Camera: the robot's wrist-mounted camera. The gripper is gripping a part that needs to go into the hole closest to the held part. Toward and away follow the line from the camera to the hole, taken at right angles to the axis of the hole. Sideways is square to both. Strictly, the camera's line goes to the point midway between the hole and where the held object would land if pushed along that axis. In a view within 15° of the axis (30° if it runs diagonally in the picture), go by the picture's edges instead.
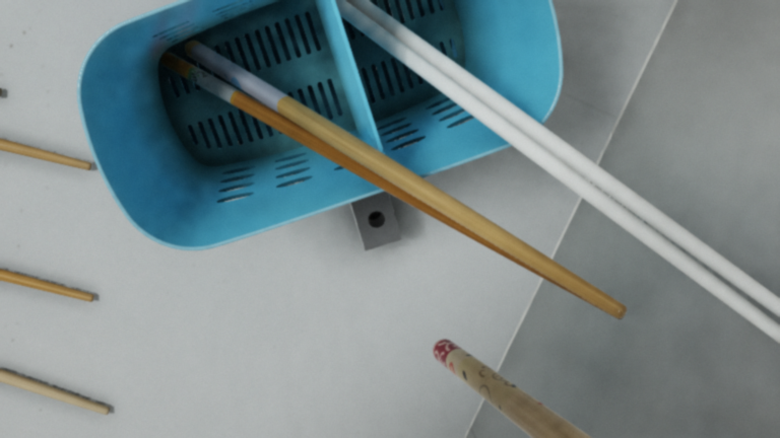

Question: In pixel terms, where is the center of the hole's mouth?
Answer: (376, 219)
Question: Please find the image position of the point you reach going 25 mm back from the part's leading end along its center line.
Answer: (467, 368)
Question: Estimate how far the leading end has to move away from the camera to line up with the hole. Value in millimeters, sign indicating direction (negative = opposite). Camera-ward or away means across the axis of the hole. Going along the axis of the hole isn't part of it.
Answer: -3.4
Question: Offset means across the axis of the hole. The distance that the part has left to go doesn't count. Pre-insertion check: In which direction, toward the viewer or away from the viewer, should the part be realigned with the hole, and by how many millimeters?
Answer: Toward the viewer, 3.4 mm
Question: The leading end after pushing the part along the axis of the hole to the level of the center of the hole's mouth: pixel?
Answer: (380, 224)
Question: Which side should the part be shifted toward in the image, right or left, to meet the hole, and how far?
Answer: Left, 0.8 mm
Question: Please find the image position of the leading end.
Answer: (443, 349)
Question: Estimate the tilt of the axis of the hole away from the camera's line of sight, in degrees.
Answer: 15.7
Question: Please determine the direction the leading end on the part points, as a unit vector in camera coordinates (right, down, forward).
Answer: [-0.21, -0.05, 0.98]
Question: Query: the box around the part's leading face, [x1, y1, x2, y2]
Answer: [431, 338, 454, 361]
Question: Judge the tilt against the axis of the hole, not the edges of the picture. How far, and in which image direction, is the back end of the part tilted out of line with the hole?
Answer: 9.0° to the right
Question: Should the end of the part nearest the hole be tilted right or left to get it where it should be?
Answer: right
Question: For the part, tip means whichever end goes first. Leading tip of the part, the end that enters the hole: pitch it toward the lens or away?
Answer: Toward the lens
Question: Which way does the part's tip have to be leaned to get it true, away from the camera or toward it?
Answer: Toward
